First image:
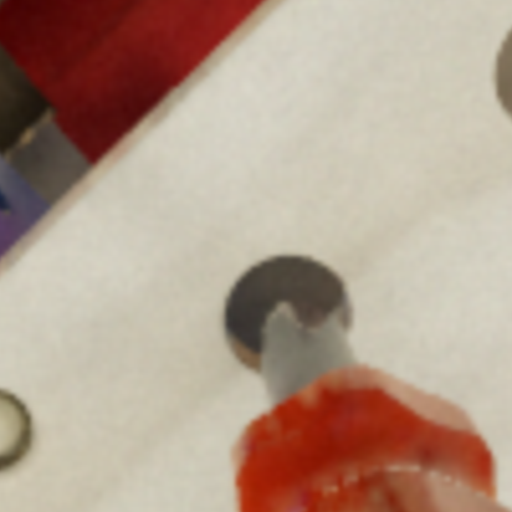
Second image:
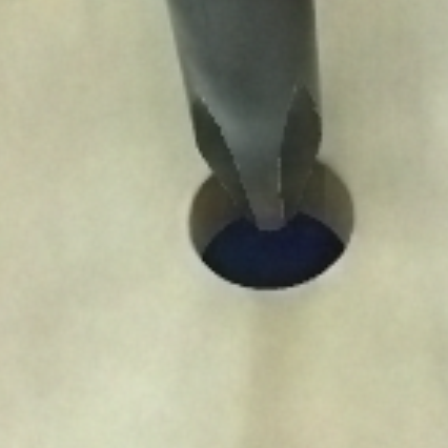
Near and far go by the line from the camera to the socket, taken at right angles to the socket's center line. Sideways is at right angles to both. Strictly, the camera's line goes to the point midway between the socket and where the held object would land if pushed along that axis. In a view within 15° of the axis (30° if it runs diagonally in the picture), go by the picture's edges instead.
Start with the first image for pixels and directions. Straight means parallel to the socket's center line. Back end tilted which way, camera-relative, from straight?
Away from the camera.
